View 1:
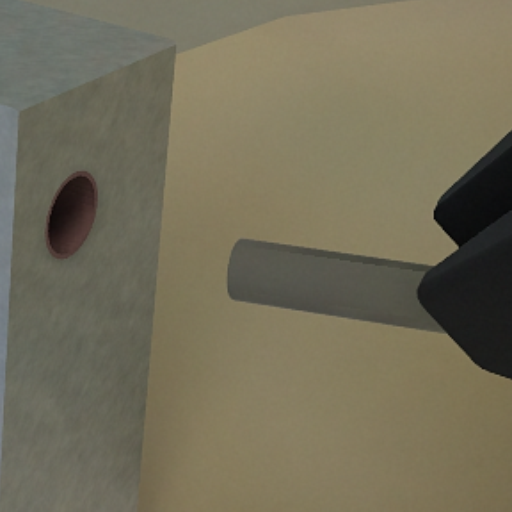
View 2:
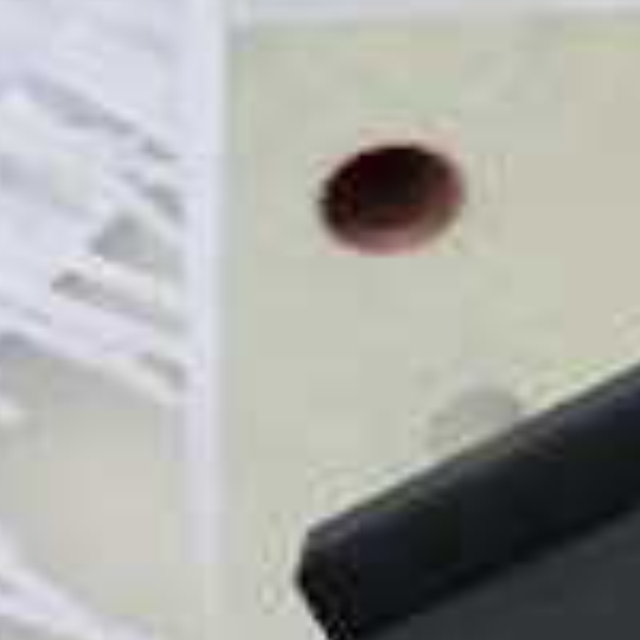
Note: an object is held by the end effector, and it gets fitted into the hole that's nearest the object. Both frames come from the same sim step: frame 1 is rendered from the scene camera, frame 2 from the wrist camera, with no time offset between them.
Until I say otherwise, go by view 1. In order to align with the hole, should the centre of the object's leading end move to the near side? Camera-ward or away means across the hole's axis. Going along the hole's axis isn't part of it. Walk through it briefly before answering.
View 1: leading end at (235, 268), hole at (71, 215)
View 2: leading end at (472, 426), hole at (390, 198)
Let g be the gap along the axis, d the offset away from view 1's camera, and s the offset downward in view 1
s ≈ -0.1 mm
In view 1 it looks 21.9 mm out along the axis: 0.86 g + 0.5 d = 21.9
In view 2 it looks 2.6 mm across the axis (right is positive): 0.78 d - 0.63 s = 2.6
Solving: g = 23.6 mm, d = 3.3 mm
=> Yes
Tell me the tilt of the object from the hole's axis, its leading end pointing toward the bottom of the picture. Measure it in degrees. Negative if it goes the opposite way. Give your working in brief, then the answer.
Leading end at (235, 268)
20 mm back along its center line: (391, 292)
If it were straight, that would be at (378, 316)
The difference has a component of 27.1 px toward the top of the picture
At about 8.19 px/mm, that's 27.1 / 8.19 = 3.3 mm
Its tail end leans asin(3.3 / 20) = 9° that way, so its leading end points toward the bottom of the picture
=> +9
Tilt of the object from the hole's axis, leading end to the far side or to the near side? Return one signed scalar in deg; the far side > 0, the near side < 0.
-9
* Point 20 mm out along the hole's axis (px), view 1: (201, 258)
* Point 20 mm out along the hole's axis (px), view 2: (426, 381)
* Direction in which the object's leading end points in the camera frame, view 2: [-0.42, -0.71, 0.57]
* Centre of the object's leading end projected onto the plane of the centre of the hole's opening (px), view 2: (426, 210)
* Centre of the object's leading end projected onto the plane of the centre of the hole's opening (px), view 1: (83, 218)
